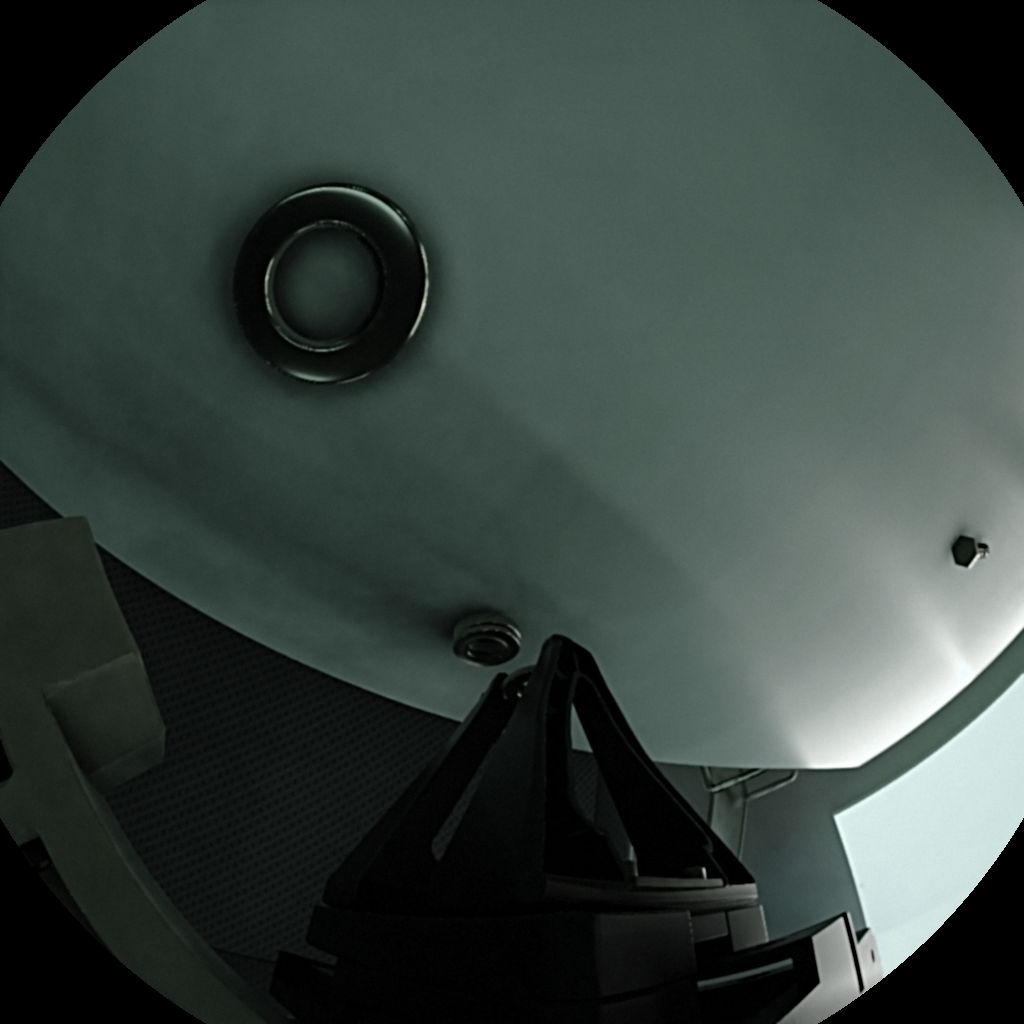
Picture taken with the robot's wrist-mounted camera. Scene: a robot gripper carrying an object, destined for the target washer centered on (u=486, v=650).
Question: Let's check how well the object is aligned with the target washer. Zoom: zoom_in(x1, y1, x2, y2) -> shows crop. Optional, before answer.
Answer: zoom_in(380, 540, 610, 770)
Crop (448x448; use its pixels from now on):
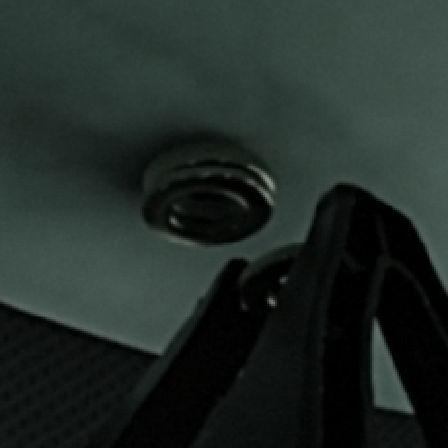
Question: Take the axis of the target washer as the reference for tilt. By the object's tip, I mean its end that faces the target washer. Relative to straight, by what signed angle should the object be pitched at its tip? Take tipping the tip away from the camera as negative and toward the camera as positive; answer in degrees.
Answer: +3°
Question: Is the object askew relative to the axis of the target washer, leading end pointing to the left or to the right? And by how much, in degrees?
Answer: Left, 1°
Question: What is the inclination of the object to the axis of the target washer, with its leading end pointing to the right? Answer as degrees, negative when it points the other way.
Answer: -1
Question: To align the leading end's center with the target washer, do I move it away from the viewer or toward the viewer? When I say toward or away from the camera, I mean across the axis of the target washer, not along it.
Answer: Away
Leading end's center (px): (307, 280)
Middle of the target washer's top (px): (207, 214)
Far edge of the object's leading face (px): (307, 314)
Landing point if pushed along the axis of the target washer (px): (297, 203)
